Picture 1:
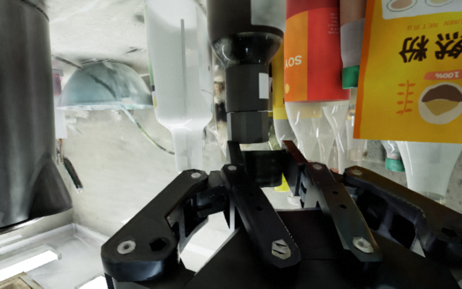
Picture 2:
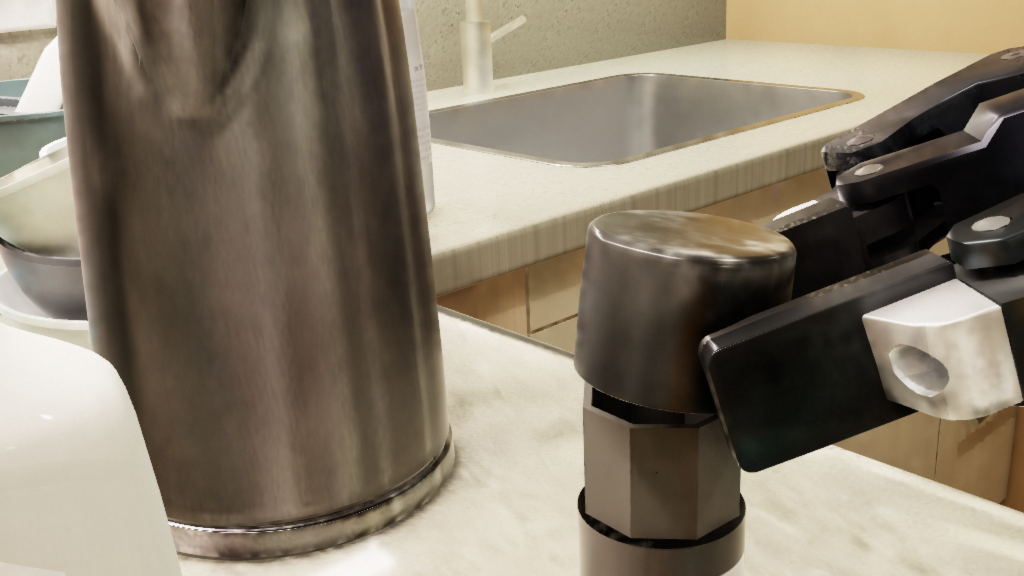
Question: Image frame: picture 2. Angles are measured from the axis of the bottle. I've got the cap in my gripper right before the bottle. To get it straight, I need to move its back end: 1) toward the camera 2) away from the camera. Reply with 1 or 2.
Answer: 1

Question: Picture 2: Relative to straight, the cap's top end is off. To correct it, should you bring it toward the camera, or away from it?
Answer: toward

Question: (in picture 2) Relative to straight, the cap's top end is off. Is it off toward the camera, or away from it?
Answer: away

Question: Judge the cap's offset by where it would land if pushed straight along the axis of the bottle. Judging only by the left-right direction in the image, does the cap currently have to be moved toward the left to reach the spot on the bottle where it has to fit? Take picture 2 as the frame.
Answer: Yes

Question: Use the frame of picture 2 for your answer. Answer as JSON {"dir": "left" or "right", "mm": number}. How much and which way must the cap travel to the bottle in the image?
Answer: {"dir": "left", "mm": 2.3}

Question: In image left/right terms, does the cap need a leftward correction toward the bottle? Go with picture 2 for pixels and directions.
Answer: Yes

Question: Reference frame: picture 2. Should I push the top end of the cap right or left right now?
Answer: Left

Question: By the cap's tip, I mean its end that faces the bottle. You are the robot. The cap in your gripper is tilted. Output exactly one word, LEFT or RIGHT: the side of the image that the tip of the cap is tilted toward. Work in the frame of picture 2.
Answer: LEFT

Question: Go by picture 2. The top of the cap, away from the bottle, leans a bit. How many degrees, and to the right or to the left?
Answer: 7° to the right

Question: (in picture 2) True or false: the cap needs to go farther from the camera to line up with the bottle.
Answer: True

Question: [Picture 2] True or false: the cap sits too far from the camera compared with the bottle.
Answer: False

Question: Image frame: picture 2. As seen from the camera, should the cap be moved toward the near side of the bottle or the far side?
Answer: far
